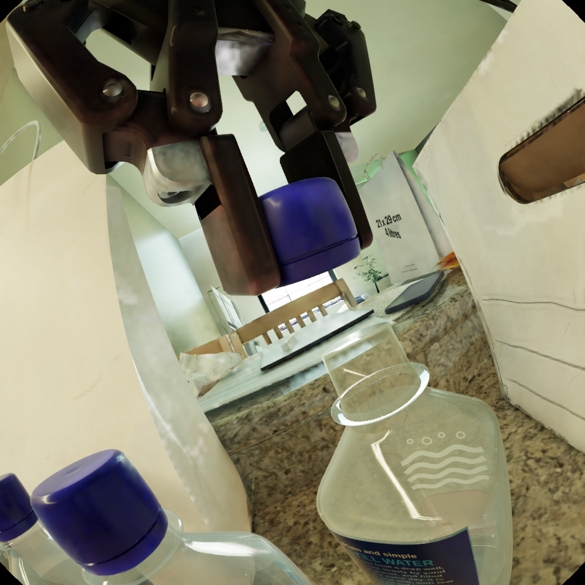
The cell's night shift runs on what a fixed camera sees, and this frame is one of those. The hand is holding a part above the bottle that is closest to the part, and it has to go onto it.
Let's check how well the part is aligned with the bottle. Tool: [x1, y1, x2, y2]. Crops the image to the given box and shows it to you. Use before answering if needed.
[170, 160, 460, 450]
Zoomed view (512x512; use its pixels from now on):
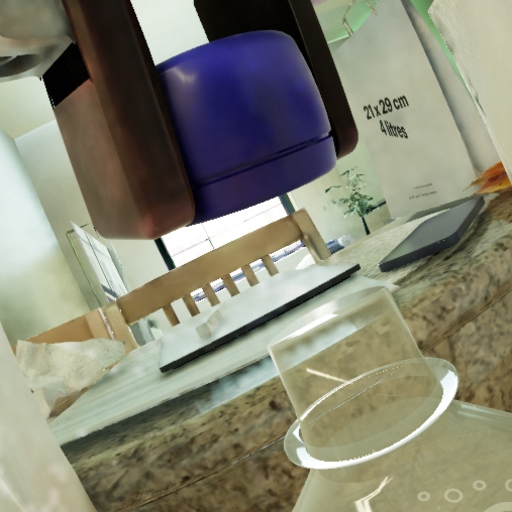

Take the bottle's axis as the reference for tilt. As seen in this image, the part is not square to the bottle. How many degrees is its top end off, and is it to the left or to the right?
7 degrees, to the right

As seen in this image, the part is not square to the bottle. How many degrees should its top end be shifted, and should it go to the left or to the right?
7 degrees, to the left
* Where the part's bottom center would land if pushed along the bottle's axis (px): [318, 330]
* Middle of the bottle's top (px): [326, 317]
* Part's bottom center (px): [251, 195]
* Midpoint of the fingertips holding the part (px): [239, 194]

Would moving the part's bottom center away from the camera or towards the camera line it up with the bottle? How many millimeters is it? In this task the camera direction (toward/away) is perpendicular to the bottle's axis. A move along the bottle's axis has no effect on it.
6.4 mm away
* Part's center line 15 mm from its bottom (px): [216, 104]

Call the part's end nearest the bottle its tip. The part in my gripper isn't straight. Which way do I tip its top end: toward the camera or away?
Away from the camera.

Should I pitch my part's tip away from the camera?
No.
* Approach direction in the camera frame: [0.45, 0.89, -0.05]
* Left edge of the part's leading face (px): [165, 227]
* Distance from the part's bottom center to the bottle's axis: 6.7 mm
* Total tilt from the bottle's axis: 13 degrees
